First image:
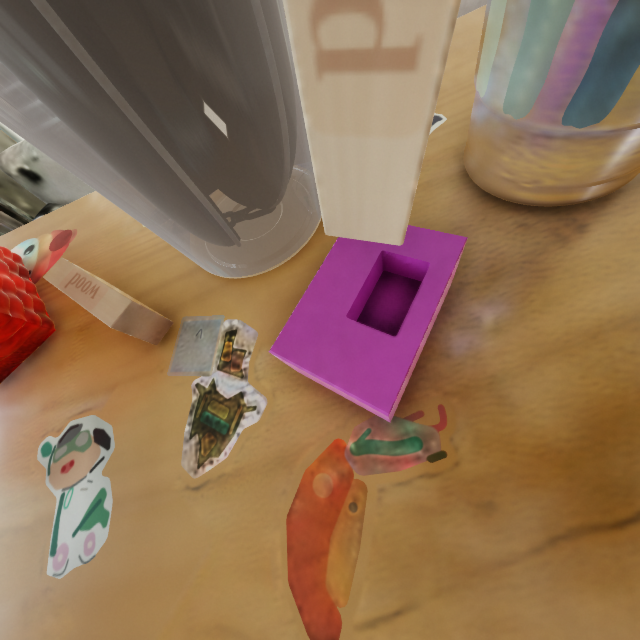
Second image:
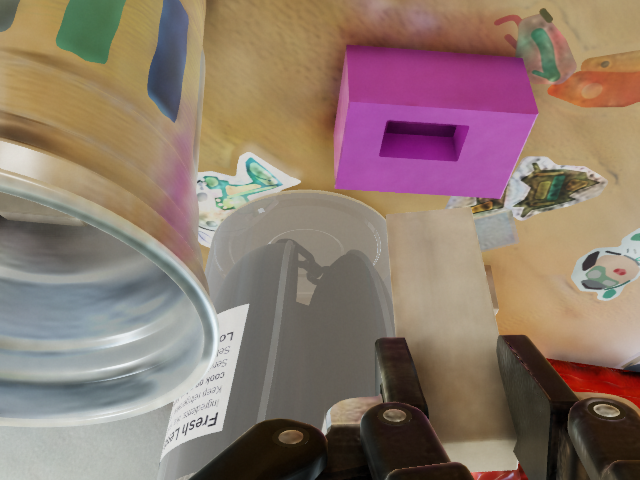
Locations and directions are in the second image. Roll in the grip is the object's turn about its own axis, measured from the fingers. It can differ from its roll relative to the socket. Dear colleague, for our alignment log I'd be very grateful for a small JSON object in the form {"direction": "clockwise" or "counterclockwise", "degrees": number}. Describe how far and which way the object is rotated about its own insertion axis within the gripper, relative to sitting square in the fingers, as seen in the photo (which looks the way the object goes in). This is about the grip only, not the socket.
{"direction": "counterclockwise", "degrees": 7}
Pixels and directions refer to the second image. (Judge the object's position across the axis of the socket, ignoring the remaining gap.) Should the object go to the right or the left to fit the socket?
It should go to the right.
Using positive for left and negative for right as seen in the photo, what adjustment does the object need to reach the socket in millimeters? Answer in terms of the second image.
-2.0 mm
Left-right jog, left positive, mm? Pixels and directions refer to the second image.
-2.0 mm
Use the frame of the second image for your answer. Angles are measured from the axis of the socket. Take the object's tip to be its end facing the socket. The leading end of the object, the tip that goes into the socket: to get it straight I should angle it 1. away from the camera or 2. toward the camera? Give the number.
2
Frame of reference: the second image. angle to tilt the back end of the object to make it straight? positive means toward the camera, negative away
-7°
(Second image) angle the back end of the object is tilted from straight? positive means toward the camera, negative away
+7°
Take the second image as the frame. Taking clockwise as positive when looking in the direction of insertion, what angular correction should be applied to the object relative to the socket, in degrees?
13°
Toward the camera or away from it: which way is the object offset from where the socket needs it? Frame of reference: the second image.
Away
